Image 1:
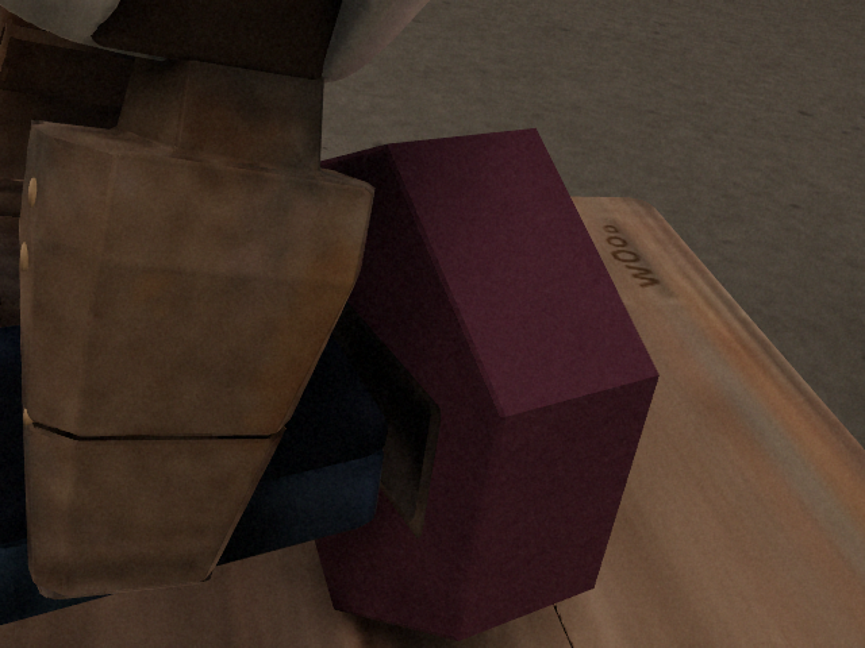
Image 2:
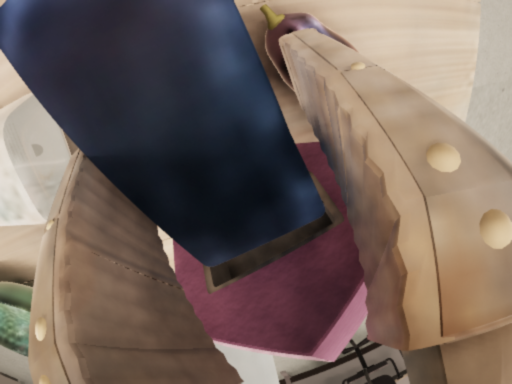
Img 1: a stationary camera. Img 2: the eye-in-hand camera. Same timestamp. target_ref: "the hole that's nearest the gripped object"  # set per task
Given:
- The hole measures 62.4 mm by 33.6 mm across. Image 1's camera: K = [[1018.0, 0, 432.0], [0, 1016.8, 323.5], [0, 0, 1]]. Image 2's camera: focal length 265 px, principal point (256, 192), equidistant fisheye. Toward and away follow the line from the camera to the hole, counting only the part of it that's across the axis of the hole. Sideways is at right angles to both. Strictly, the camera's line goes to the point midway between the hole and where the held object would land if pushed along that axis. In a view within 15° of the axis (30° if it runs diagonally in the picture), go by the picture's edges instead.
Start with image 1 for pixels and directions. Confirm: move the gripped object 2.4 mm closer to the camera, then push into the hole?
Not yet. Tilt the gripped object's tail end 2 degrees down in the image and 4 degrees closer to the camera, pivoting on its leading end. Turn it 2 degrees counterclockwise, as seen from its tail end. Then make that move, and push it straight in.

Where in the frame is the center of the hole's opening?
(357, 387)

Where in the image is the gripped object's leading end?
(338, 395)

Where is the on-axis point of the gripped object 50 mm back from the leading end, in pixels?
(123, 437)

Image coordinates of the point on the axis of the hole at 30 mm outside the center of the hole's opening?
(237, 415)

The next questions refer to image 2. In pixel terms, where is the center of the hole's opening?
(262, 230)

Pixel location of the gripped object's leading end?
(259, 221)

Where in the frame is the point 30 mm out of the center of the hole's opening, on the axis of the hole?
(228, 191)

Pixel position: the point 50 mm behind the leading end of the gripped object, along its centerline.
(202, 138)

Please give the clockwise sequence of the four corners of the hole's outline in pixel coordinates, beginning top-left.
(204, 235), (305, 175), (336, 221), (213, 288)

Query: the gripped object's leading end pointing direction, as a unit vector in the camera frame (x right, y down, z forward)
[0.40, 0.64, 0.65]

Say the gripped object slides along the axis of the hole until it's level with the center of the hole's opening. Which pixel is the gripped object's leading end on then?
(263, 225)

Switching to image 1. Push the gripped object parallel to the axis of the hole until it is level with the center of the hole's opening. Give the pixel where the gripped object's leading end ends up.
(354, 391)

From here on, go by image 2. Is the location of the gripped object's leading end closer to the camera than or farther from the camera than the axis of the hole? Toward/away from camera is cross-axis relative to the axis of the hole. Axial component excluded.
farther

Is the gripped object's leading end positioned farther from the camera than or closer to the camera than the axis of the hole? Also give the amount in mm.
farther, 1.7 mm
